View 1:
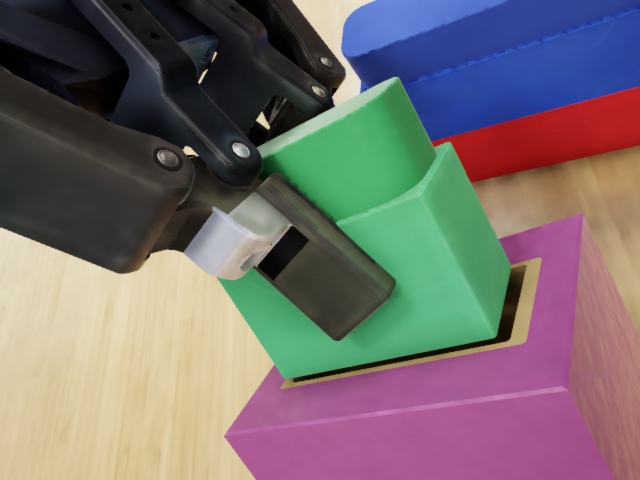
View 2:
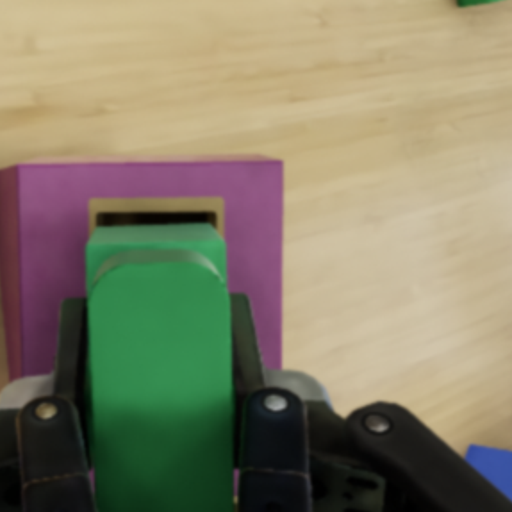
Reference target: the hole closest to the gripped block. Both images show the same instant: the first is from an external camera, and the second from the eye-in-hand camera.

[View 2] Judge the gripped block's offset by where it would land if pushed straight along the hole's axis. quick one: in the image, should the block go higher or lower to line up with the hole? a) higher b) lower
a

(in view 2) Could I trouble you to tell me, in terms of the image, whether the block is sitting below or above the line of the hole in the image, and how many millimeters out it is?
Below, 3 mm

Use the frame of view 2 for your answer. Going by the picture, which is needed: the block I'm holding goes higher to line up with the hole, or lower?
higher
